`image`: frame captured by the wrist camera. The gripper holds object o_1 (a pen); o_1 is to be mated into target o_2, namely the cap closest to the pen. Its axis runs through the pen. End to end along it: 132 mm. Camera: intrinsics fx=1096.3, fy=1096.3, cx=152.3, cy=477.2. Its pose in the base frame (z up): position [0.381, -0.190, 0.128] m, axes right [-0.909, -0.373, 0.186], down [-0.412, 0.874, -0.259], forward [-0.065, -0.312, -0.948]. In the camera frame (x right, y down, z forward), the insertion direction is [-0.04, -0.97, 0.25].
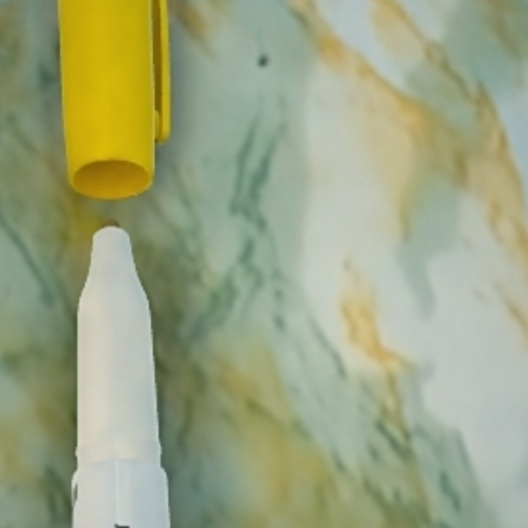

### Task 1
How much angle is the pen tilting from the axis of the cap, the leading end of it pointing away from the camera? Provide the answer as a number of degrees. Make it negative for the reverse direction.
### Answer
8
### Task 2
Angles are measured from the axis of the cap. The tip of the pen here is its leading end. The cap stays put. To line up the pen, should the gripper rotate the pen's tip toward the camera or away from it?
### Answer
Rotate the tip 8° toward the camera.
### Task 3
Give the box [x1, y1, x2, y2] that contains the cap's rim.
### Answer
[73, 160, 148, 198]
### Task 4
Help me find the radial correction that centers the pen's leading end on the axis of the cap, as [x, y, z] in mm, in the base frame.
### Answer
[-1.2, -0.6, -6.0]
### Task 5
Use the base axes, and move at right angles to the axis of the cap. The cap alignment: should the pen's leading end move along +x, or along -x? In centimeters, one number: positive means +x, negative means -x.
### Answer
-0.12
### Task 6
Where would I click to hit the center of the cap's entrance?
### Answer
[111, 179]
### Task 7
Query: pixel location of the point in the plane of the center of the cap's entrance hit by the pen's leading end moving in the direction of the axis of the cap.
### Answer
[108, 153]
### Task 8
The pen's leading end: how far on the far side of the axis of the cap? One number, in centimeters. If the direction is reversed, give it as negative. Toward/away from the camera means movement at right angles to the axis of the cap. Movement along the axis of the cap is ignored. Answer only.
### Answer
-0.61
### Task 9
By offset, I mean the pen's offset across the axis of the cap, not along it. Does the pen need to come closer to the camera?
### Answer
No.
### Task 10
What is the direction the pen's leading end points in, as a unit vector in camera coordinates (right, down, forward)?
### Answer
[-0.04, -0.92, 0.38]
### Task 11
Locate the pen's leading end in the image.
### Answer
[110, 219]
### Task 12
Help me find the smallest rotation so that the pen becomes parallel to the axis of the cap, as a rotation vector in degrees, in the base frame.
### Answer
[-7, -3, 1]
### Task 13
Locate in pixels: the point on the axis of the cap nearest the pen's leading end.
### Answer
[113, 242]
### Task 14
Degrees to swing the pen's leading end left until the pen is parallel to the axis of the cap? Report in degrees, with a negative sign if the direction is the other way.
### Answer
0
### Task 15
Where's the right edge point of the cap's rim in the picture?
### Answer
[148, 178]
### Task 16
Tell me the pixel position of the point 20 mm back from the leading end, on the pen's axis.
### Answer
[115, 370]
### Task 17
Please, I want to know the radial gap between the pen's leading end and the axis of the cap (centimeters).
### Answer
0.61
